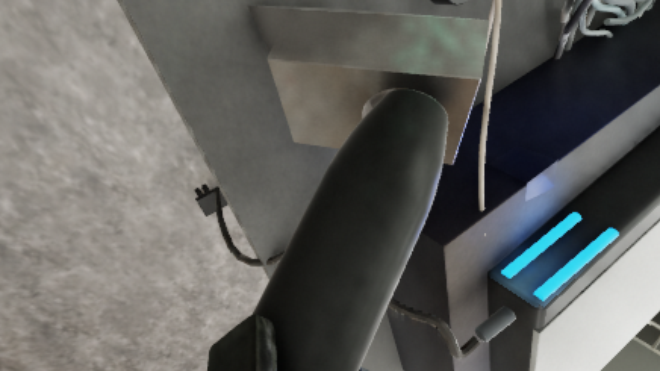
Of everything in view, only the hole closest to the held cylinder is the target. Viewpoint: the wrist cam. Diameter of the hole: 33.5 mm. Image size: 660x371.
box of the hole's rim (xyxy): [362, 88, 446, 146]
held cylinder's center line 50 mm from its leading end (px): (358, 229)
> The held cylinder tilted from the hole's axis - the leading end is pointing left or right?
right
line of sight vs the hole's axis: 49.0°
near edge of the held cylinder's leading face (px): (419, 88)
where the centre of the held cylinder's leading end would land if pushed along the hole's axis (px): (418, 99)
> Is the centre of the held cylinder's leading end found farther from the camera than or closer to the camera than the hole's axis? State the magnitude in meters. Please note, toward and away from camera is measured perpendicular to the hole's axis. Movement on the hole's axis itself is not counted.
closer, 0.0123 m
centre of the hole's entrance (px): (403, 120)
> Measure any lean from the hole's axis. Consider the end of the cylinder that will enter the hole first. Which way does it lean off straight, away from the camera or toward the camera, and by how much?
Toward the camera, 11.6°
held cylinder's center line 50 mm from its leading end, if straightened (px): (390, 230)
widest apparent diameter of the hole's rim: 84 px
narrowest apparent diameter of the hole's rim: 58 px
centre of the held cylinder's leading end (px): (416, 109)
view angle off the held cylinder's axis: 59.4°
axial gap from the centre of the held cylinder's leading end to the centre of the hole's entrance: 0.0047 m
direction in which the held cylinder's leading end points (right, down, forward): [0.44, -0.89, 0.15]
